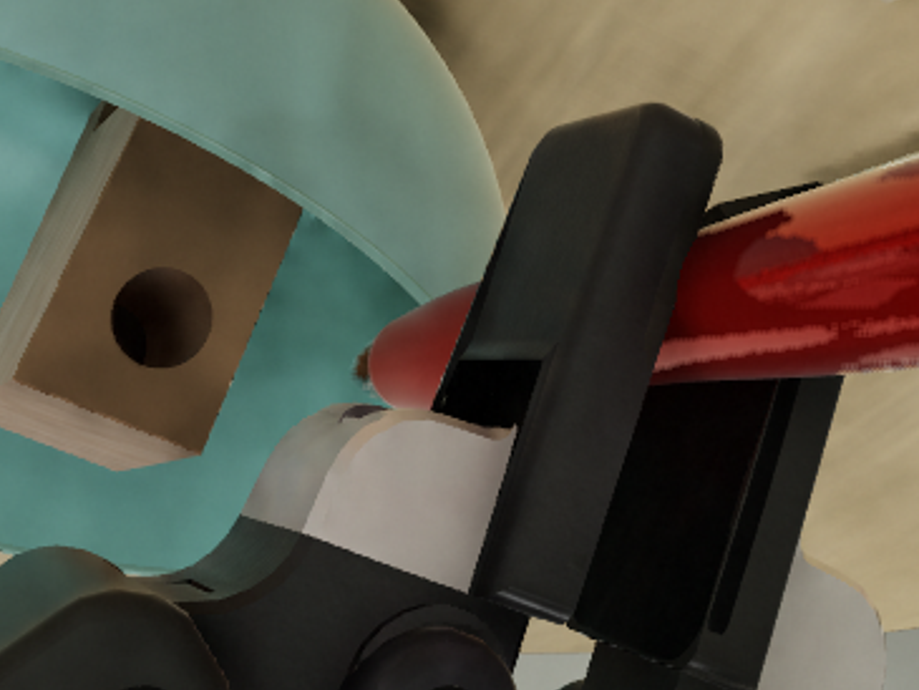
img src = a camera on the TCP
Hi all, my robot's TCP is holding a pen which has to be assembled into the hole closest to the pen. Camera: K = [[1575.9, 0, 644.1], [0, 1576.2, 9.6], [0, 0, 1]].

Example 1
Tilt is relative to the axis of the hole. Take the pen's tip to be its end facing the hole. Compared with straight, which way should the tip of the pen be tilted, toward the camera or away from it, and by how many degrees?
Toward the camera, 2°

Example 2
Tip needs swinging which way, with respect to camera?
Toward the camera.

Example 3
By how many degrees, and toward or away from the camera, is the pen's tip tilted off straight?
2 degrees, away from the camera.

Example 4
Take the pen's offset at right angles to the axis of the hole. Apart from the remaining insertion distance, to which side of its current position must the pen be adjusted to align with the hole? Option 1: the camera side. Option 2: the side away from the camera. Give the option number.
1

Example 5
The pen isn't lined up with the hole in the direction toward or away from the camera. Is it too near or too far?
Too far

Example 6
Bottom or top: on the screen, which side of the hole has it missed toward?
bottom

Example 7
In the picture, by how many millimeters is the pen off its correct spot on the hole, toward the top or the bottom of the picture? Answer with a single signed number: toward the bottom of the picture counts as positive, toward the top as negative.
+16 mm
